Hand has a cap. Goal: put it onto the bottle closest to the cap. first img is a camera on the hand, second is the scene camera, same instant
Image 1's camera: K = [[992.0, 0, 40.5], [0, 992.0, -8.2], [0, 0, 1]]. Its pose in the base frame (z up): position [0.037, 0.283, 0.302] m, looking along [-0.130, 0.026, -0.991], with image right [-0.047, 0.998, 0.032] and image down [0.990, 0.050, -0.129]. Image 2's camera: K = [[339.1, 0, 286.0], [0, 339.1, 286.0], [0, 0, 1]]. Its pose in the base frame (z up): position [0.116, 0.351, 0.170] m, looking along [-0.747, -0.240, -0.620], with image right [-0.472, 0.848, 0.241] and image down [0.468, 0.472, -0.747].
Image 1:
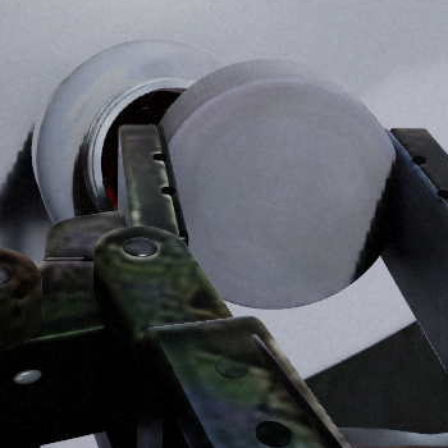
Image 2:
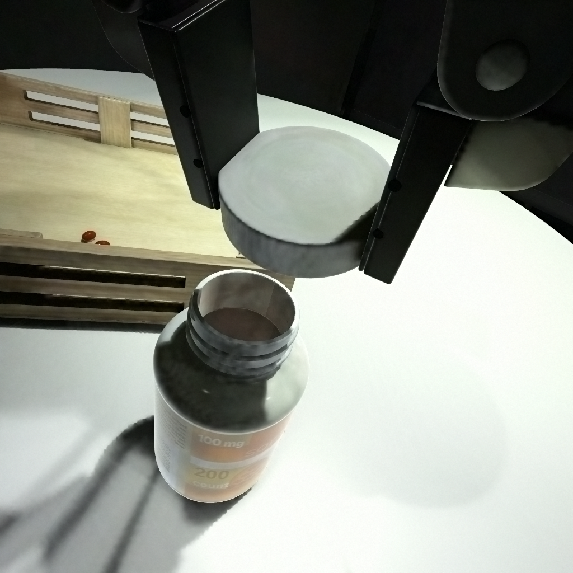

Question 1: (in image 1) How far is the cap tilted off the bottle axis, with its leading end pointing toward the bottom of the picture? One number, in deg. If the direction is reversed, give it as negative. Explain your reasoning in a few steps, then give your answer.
Leading end at (264, 171)
10 mm back along its center line: (277, 196)
If it were straight, that would be at (280, 174)
The difference has a component of 21.5 px toward the bottom of the picture
At about 6.38 px/mm, that's 21.5 / 6.38 = 3.4 mm
Its tail end leans asin(3.4 / 10) = 20° that way, so its leading end points toward the top of the picture
=> -20

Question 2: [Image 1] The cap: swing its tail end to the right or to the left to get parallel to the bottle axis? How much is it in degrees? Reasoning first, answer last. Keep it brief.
Leading end at (264, 171)
10 mm back along its center line: (277, 196)
If it were straight, that would be at (280, 174)
The difference has a component of 2.7 px to the left
At about 6.22 px/mm, that's 2.7 / 6.22 = 0.4 mm
Its tail end leans asin(0.4 / 10) = 2° that way, so its leading end points to the right
=> right, 2 degrees
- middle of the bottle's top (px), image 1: (176, 163)
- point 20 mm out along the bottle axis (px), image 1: (194, 168)
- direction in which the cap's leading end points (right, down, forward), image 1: [0.01, -0.21, 0.98]
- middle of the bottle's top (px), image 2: (247, 302)
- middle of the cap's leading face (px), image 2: (304, 212)
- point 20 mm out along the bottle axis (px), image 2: (260, 251)
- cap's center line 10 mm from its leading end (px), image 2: (308, 178)
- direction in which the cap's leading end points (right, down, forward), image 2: [-0.04, 0.56, 0.83]
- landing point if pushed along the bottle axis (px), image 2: (272, 315)
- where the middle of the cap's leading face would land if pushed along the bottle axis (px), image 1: (218, 162)

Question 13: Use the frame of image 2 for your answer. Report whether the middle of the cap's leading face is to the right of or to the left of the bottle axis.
right

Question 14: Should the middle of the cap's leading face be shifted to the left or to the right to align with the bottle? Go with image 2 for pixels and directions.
left

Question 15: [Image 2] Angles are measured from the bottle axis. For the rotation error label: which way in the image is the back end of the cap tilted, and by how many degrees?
Left, 9°

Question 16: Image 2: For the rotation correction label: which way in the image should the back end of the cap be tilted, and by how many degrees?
Right, 9°

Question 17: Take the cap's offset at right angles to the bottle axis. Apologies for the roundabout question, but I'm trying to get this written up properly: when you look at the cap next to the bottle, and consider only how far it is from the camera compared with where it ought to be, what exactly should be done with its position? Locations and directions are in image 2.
Move it farther from the camera

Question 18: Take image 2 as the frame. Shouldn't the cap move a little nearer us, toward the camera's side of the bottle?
No
